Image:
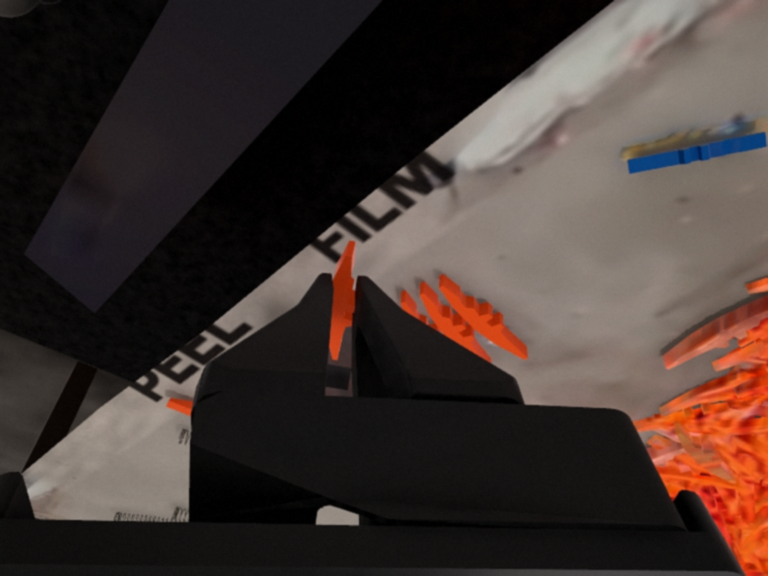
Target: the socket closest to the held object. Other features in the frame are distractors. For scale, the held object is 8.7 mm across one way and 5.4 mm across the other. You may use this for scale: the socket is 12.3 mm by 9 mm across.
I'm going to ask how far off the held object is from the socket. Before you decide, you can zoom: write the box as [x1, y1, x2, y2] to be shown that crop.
[240, 250, 440, 450]
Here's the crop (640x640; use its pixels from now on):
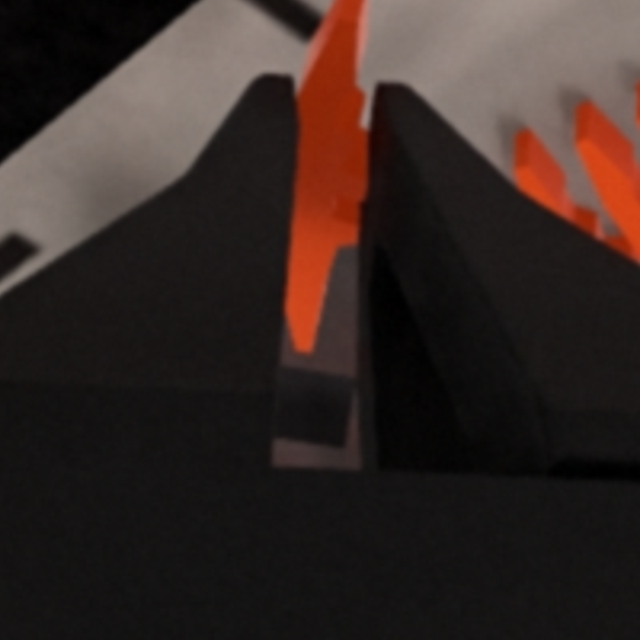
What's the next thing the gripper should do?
Tilt the held object's back end 4° farther from the camera, pivoting on its leading end. Turn it 3° counterclockwise, as seen from its back end. Shift the held object 2.0 mm farther from the camera. Then push it straight in.
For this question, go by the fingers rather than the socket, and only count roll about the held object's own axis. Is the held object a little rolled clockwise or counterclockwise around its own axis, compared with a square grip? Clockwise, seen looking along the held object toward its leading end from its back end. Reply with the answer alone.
clockwise
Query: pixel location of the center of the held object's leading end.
[307, 328]
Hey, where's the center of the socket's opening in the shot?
[291, 403]
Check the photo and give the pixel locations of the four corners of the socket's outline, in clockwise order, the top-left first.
[238, 358], [356, 377], [345, 449], [224, 430]
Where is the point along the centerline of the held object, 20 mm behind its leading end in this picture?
[327, 206]
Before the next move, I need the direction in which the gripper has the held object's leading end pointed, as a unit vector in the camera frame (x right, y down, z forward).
[-0.15, 0.62, 0.77]
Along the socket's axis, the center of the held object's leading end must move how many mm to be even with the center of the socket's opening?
15.7 mm
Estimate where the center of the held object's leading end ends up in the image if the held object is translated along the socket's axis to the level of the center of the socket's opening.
[291, 420]
